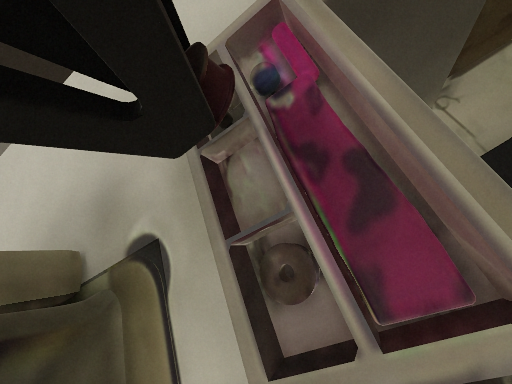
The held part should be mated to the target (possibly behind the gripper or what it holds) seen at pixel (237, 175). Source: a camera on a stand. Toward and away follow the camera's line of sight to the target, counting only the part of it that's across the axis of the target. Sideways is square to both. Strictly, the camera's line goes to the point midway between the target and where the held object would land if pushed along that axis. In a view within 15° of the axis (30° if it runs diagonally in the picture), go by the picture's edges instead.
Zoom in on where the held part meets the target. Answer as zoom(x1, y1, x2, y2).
zoom(190, 10, 450, 270)
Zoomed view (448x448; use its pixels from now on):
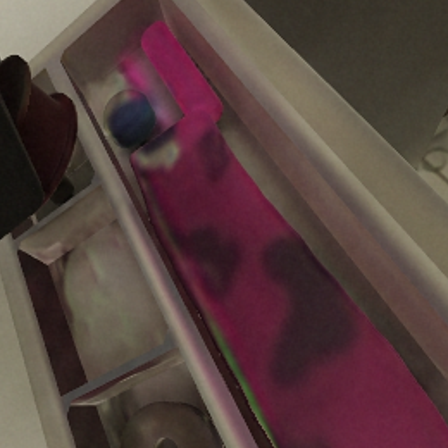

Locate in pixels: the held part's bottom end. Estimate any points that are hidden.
[34, 159]

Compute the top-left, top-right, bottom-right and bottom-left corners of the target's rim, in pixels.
[14, 246], [100, 183], [174, 338], [60, 397]

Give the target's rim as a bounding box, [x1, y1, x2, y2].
[14, 183, 174, 397]

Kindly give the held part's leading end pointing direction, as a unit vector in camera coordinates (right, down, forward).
[0.68, 0.21, 0.71]

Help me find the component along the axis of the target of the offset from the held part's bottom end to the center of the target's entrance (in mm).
31

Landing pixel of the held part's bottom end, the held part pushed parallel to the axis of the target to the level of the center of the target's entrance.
[118, 240]

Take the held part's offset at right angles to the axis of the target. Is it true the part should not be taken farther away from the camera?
No

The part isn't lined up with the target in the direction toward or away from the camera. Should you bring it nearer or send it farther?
Farther

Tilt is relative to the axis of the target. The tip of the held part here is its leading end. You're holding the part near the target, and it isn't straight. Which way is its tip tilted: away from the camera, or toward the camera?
toward

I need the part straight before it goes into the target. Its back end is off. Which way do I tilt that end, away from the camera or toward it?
Toward the camera.
